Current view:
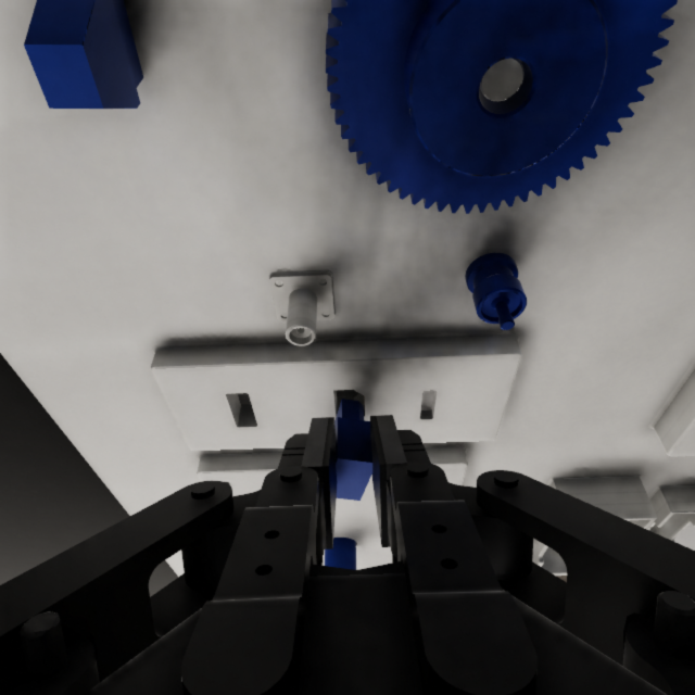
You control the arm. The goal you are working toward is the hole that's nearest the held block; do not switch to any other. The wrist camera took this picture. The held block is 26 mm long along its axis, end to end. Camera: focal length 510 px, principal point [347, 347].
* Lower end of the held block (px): [347, 415]
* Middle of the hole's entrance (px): [349, 406]
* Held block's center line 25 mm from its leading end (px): [349, 477]
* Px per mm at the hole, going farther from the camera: 1.7
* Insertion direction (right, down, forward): [-0.01, -0.73, 0.68]
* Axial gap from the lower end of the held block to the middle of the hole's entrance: 1.2 mm
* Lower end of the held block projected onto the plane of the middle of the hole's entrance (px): [347, 413]

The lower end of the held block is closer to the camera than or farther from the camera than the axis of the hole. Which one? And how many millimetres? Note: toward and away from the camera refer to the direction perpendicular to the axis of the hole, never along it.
Farther, 3.6 mm

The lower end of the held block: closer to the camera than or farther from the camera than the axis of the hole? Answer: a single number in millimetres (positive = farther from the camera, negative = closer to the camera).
3.6

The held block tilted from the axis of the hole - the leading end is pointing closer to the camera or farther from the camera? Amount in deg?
Farther, 5.1°

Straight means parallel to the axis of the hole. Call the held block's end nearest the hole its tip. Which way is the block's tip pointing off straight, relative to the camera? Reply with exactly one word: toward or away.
away
